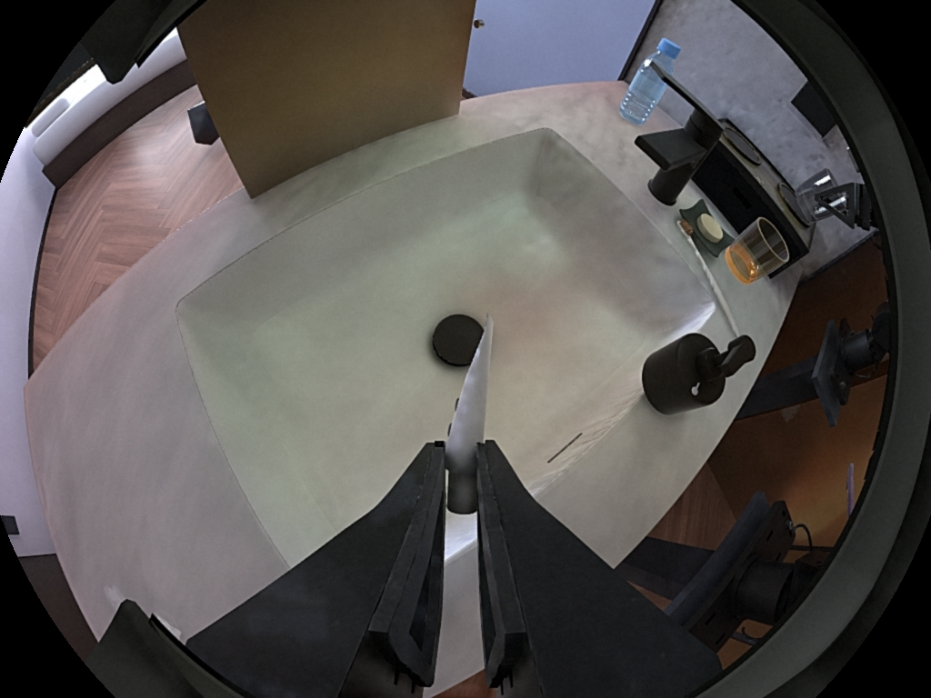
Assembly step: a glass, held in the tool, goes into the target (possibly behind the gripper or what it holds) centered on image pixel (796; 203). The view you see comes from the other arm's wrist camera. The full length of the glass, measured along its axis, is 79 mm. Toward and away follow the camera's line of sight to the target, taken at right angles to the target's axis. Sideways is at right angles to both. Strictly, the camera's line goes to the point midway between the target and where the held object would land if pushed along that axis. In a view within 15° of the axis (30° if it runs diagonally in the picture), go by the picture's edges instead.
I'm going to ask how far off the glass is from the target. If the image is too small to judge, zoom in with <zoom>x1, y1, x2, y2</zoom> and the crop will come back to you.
<zoom>740, 160, 840, 260</zoom>
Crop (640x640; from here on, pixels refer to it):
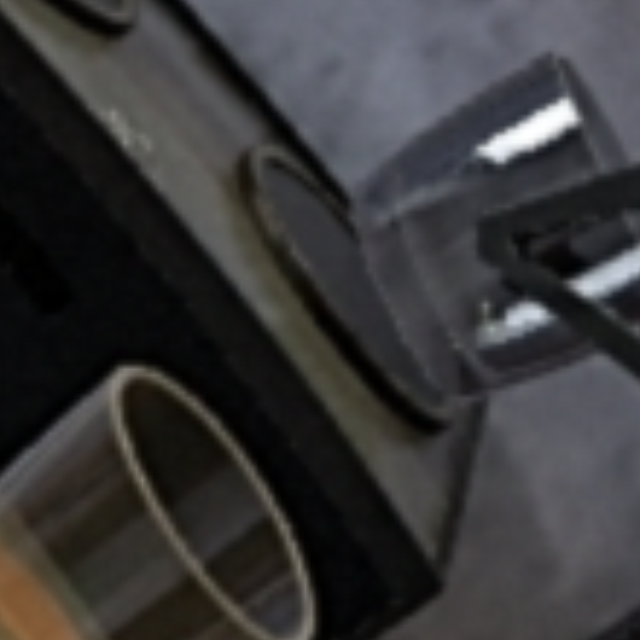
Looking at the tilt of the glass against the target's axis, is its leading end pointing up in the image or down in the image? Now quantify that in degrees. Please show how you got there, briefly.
Leading end at (408, 295)
20 mm back along its center line: (462, 266)
If it were straight, that would be at (455, 254)
The difference has a component of 13.5 px down in the image
At about 3.9 px/mm, that's 13.5 / 3.9 = 3.5 mm
Its upper end leans asin(3.5 / 20) = 10° that way, so its leading end points up in the image
So: Up, 10°
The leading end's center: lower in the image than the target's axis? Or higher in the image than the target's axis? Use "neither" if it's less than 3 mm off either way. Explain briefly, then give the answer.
Leading end at (408, 295), target at (358, 278)
Gap along the axis ≈ 14.5 mm
Pushed straight in, it lands at (373, 325)
Its miss has a component of 45.6 px down in the image
Scale that way ≈ 3.74 px/mm
Offset = 45.6 / 3.74 = 12.2 mm
So: Lower
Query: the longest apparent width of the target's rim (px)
308 px
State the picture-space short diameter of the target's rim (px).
64 px
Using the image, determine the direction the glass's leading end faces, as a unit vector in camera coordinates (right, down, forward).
[-0.19, 0.16, 0.97]
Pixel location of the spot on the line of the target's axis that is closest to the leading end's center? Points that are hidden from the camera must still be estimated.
(391, 249)
